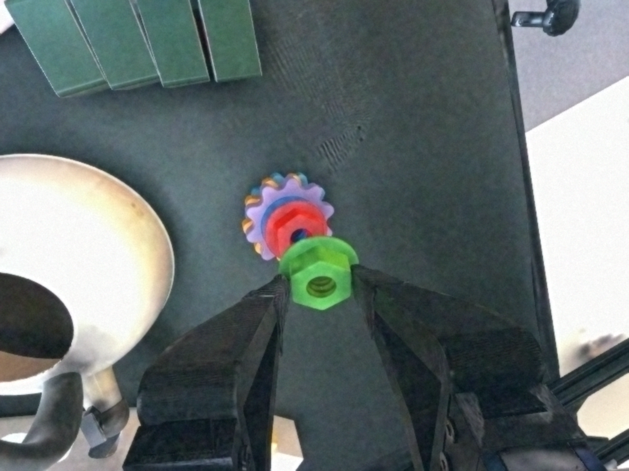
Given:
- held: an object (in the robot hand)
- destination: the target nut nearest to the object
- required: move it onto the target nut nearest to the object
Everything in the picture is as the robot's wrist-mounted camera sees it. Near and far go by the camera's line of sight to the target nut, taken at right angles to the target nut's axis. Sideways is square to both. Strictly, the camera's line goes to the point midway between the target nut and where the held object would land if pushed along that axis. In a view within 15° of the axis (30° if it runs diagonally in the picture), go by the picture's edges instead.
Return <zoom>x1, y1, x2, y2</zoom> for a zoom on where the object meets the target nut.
<zoom>240, 170, 410, 340</zoom>
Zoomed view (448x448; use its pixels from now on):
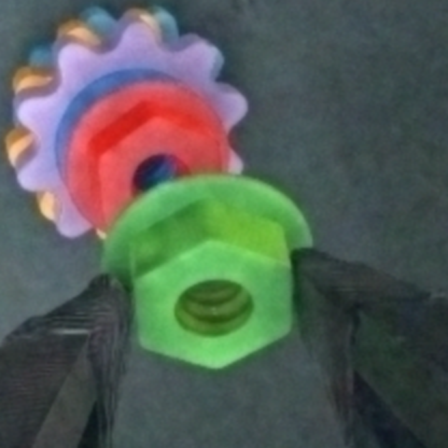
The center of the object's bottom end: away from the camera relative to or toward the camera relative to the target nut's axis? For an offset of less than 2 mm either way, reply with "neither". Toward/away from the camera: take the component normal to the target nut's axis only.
neither
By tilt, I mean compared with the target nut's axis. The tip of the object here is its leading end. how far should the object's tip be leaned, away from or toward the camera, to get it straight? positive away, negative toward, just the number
+8°
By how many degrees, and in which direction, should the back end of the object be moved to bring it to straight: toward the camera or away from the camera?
8°, toward the camera
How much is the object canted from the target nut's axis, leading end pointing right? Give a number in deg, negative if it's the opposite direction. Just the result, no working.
+16
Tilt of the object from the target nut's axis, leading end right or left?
right
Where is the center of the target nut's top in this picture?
(161, 184)
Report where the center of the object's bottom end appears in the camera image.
(206, 253)
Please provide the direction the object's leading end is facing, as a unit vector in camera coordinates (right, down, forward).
[-0.08, -0.59, 0.81]
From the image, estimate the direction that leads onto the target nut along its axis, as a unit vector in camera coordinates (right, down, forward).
[-0.26, -0.36, 0.90]
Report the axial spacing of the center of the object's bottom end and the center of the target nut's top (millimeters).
30.4 mm
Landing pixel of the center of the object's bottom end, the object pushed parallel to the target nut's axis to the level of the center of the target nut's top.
(163, 185)
